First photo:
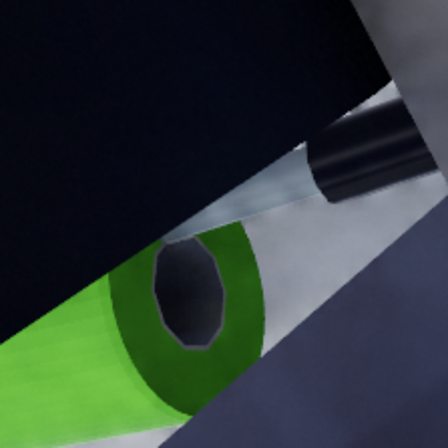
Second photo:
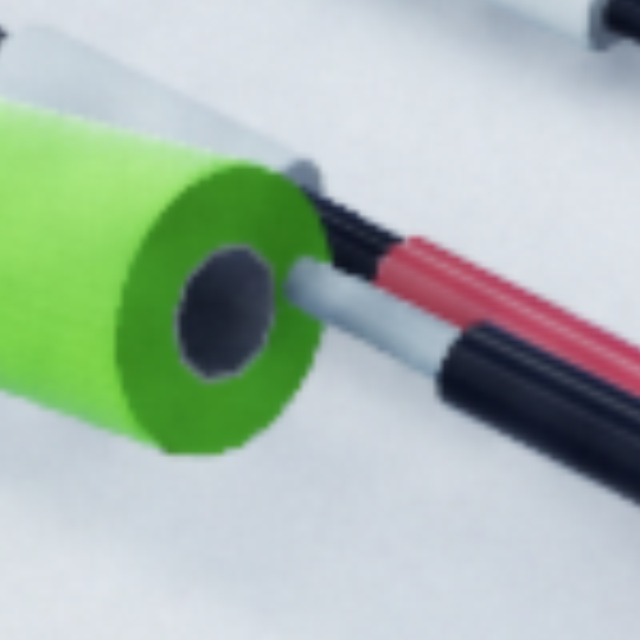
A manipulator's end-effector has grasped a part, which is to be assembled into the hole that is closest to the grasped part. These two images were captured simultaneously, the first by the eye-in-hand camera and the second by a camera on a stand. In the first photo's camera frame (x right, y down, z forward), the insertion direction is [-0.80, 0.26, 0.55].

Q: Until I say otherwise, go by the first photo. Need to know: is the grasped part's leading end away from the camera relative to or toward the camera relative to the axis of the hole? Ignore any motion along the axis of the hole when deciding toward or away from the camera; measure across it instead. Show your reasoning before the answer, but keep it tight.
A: The first photo: leading end at (161, 221), hole at (189, 291)
The second photo: leading end at (301, 280), hole at (226, 313)
Let g be the gap along the axis, d the offset away from the first photo's camera, and s the offset downward in the first photo
s ≈ -3.9 mm
In the first photo it looks -0.7 mm out along the axis: 0.8 g + 0.6 d + 0.01 s = -0.7
In the second photo it looks -2.4 mm across the axis (down is positive): 0.98 d + 0.18 s = -2.4
Solving: g = 0.5 mm, d = -1.7 mm
=> Toward
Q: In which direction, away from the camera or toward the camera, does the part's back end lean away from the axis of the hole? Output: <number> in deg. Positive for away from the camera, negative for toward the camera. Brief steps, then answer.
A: Leading end at (161, 221)
10 mm back along its center line: (325, 166)
If it were straight, that would be at (314, 183)
The difference has a component of 17.8 px away from the camera
At about 10.85 px/mm, that's 17.8 / 10.85 = 1.6 mm
Its back end leans asin(1.6 / 10) = 9° that way, so its leading end points toward the camera
=> 9
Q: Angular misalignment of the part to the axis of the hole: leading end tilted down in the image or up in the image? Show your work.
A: Leading end at (161, 221)
10 mm back along its center line: (325, 166)
If it were straight, that would be at (314, 183)
The difference has a component of 15.2 px up in the image
At about 19.87 px/mm, that's 15.2 / 19.87 = 0.8 mm
Its back end leans asin(0.8 / 10) = 5° that way, so its leading end points down in the image
=> Down
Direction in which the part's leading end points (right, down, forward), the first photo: [-0.86, 0.33, 0.39]
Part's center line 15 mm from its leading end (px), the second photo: (557, 411)
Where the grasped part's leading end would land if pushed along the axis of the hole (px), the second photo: (293, 277)
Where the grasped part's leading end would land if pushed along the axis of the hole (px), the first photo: (153, 223)
